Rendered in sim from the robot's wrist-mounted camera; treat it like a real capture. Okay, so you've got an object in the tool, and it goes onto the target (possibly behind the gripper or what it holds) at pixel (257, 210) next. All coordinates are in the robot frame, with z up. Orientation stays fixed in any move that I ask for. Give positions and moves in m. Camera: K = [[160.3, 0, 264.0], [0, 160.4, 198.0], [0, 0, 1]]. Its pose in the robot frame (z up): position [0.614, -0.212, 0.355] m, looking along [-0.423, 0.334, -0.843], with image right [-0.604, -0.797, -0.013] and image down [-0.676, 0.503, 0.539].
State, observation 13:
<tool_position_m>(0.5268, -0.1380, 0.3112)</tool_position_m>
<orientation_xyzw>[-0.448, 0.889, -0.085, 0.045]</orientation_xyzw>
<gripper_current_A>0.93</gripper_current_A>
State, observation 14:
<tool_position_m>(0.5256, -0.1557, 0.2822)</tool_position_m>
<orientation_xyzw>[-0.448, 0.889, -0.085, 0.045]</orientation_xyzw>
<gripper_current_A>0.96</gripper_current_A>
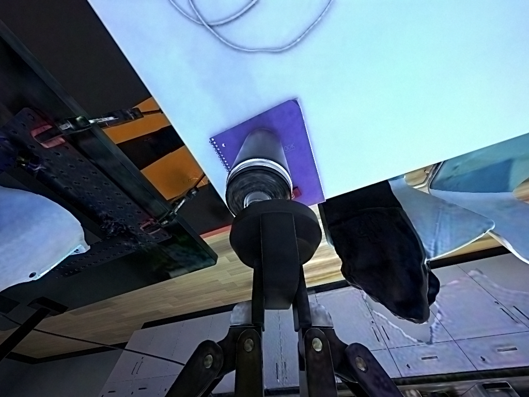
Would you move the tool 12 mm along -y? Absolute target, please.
(0.5256, -0.1677, 0.2822)
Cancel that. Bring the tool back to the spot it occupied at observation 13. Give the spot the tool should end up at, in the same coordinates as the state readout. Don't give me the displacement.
(0.5268, -0.1380, 0.3112)
